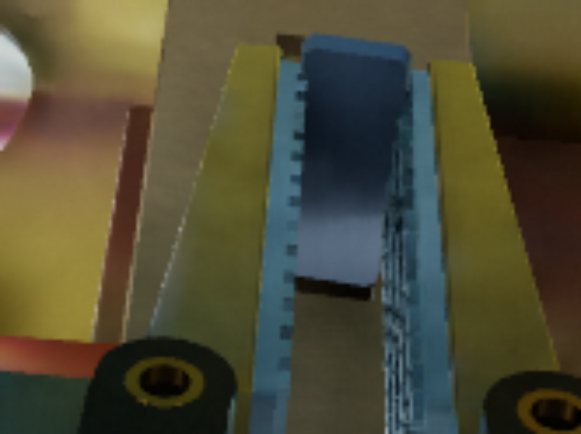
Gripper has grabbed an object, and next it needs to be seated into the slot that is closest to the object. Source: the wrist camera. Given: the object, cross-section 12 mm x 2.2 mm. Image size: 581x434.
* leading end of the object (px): (328, 276)
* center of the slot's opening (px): (318, 281)
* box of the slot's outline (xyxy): [261, 260, 375, 300]
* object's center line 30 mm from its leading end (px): (353, 77)
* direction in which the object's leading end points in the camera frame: [-0.06, 0.80, 0.60]
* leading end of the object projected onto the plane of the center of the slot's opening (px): (318, 321)
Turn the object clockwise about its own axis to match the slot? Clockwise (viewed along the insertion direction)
no
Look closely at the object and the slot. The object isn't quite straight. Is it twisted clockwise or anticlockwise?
clockwise
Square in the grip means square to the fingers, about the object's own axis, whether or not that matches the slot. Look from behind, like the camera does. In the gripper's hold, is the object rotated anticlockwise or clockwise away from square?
It's rotated clockwise by 4.5 degrees.
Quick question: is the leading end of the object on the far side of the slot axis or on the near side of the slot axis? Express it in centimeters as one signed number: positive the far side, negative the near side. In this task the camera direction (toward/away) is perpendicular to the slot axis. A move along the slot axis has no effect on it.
-0.67
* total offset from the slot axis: 0.67 cm
